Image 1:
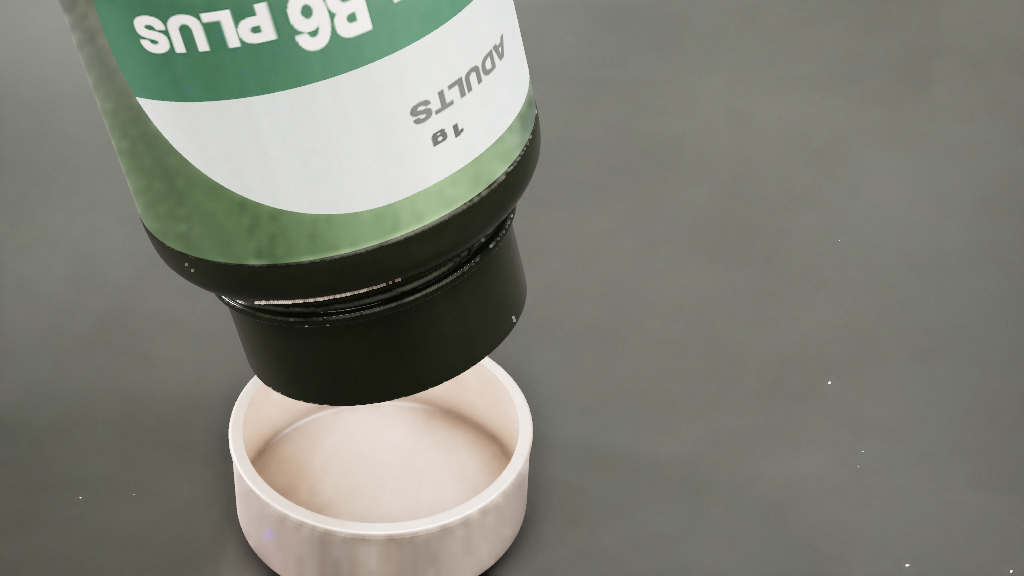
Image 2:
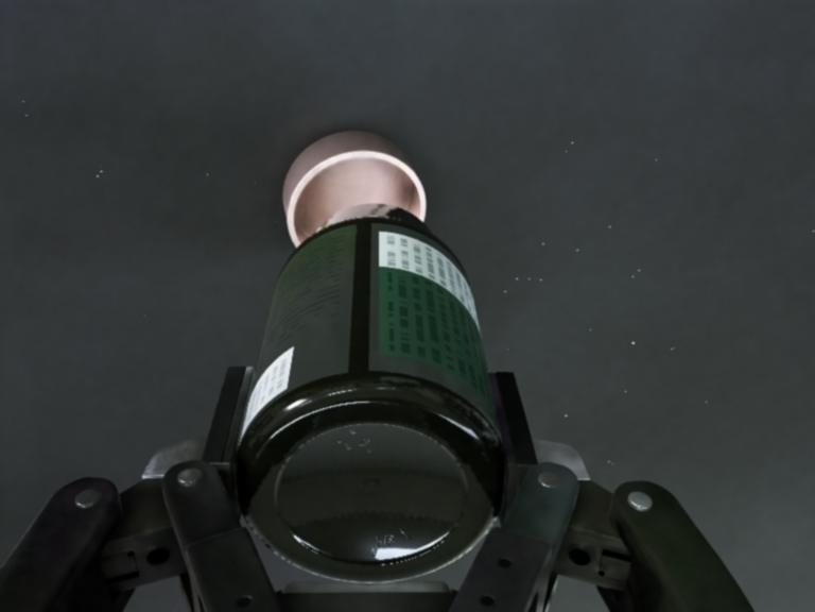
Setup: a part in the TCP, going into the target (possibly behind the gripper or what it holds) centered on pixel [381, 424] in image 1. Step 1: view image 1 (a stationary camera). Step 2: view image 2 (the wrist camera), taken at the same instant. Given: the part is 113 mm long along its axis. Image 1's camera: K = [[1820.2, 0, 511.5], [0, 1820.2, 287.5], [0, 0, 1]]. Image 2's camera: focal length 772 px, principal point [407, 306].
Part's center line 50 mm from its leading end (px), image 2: [373, 344]
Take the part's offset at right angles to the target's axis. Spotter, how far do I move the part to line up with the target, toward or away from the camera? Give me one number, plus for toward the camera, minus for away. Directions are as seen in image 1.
-4 mm
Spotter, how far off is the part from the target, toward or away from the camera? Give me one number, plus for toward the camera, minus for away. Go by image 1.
+4 mm
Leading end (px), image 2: [374, 265]
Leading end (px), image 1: [386, 314]
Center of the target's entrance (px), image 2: [358, 215]
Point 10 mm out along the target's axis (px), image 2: [363, 229]
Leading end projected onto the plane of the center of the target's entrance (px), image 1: [387, 437]
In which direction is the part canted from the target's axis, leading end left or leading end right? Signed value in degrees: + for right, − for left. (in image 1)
13
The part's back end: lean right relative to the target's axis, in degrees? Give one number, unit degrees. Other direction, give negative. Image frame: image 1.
-13
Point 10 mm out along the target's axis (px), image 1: [381, 381]
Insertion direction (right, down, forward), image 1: [-0.04, 0.78, 0.62]
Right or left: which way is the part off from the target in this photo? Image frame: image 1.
It's off to the right.
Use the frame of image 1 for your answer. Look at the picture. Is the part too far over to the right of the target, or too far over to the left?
right
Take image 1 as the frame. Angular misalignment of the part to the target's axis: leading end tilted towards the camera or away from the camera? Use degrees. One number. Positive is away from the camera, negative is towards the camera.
-5
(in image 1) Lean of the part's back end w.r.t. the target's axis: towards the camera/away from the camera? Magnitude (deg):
Away, 5 degrees
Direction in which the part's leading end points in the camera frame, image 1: [0.20, 0.80, 0.56]
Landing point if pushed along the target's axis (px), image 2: [358, 223]
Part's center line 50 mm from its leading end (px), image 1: [306, 50]
